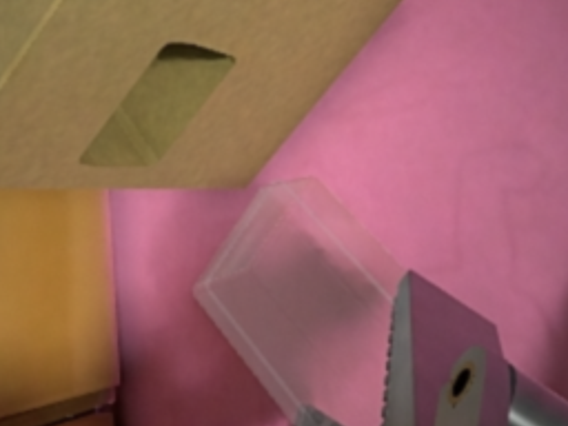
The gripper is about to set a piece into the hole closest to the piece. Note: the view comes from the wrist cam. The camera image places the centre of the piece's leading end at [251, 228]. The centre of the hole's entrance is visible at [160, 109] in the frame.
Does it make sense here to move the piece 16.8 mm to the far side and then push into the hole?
No. That move goes the wrong way. Tilt the piece's tail end 4 degrees left, pivoting on its leading end. Turn it 6 degrees clockwise, as seen from its tail end. Move the piece 16.8 mm to the near side. Then guide it straight in.
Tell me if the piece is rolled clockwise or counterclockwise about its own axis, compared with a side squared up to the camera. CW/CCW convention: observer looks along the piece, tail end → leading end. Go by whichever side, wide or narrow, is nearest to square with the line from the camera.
Counterclockwise
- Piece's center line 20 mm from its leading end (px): [302, 287]
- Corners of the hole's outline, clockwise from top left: [168, 38], [241, 56], [153, 168], [73, 165]
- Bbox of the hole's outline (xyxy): [73, 38, 241, 168]
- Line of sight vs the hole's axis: 57 degrees
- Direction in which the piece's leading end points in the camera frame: [-0.66, -0.61, 0.44]
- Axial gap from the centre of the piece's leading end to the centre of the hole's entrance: 33.8 mm
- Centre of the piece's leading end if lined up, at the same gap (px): [232, 207]
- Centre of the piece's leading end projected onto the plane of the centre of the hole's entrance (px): [182, 134]
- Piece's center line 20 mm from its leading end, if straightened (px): [297, 291]
